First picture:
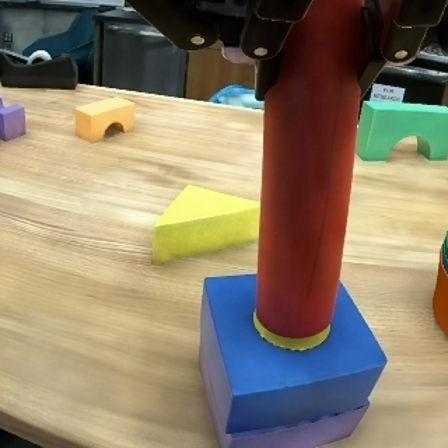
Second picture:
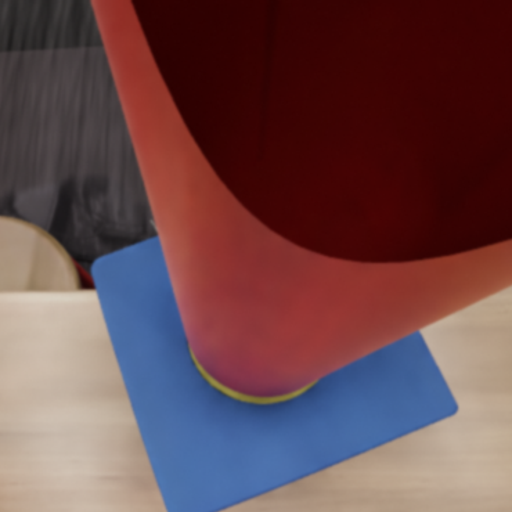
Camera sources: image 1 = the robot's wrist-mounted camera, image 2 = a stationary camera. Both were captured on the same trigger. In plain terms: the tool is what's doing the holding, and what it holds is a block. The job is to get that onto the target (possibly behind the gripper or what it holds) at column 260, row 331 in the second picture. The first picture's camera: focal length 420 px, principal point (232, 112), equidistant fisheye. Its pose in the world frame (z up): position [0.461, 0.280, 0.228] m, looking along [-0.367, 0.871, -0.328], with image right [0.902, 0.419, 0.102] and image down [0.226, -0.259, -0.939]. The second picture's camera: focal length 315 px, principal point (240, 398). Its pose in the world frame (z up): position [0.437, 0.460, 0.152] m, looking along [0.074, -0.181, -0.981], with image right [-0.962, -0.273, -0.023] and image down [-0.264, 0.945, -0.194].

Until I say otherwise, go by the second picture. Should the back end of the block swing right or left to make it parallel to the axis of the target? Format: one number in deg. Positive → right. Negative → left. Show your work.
Lower end at (262, 321)
50 mm back along its center line: (349, 98)
If it were straight, that would be at (288, 69)
The difference has a component of 63.7 px right
At about 11.8 px/mm, that's 63.7 / 11.8 = 5.4 mm
Its back end leans asin(5.4 / 50) = 6° that way, so its lower end points left
So: -6
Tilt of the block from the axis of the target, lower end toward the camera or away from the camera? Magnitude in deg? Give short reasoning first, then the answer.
If it were straight, the block would be seen about 25° from end-on
It's seen about 23° from end-on
Its back end leans 25 - 23 = 2° toward the camera, so its lower end points away from the camera
So: Away, 2°
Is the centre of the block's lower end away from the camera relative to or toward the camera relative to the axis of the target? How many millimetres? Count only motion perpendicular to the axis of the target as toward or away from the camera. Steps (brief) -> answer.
The second picture: lower end at (262, 321), target at (260, 331)
The first picture: lower end at (294, 312), target at (292, 319)
Let g be the gap along the axis, d the offset away from the second picture's camera, and s the offset to the right in the second picture
s ≈ 0.2 mm
In the second picture it looks 2.4 mm out along the axis: 0.39 g + 0.92 d = 2.4
In the first picture it looks 3.6 mm out along the axis: 0.7 g - 0.72 d - 0.03 s = 3.6
Solving: g = 5.5 mm, d = 0.3 mm
So: Away, 0.3 mm
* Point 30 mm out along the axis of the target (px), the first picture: (304, 275)
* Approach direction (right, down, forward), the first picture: [-0.10, 0.94, 0.33]
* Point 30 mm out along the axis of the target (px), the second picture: (267, 258)
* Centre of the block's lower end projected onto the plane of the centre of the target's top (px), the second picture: (261, 331)
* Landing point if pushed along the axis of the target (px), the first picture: (292, 320)
